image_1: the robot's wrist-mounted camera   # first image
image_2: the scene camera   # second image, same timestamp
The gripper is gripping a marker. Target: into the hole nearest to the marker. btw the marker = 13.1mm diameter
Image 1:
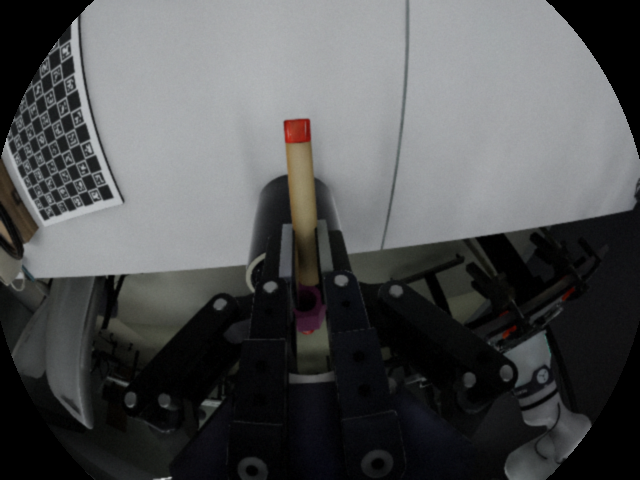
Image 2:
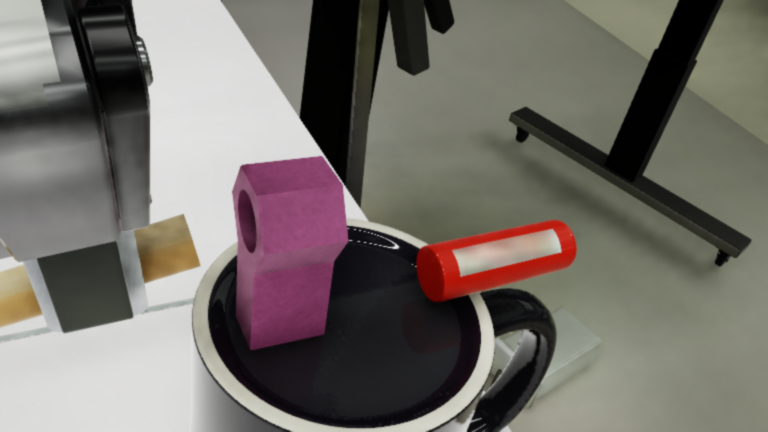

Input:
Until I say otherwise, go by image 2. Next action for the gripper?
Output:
Tilt the marker's back end 9° toward the top of the picture and 9° nearer to the camera, pivoting on its leading end. Move the marker 2.5 mm toward the top of the picture and 8.7 mm nearer to the camera. Then guide it straight in.
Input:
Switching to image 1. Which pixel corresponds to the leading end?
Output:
(310, 278)
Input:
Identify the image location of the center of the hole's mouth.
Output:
(303, 300)
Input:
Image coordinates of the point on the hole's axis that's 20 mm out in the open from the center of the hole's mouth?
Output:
(300, 281)
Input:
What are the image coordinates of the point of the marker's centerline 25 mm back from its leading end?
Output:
(306, 241)
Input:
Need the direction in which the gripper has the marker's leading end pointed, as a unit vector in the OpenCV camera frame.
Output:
[0.05, 0.84, 0.54]
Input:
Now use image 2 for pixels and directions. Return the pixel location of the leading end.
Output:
(192, 240)
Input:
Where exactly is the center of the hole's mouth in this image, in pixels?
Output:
(247, 221)
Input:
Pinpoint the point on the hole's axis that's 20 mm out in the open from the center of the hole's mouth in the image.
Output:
(158, 234)
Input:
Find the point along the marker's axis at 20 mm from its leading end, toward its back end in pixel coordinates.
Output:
(105, 267)
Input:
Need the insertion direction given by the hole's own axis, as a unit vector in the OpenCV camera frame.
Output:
[0.90, -0.14, 0.42]
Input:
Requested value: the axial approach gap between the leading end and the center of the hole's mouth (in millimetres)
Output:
11.5
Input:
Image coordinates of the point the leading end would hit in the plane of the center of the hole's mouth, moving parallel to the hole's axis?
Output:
(239, 232)
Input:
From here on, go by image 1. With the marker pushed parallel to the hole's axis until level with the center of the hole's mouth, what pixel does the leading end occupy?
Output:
(311, 288)
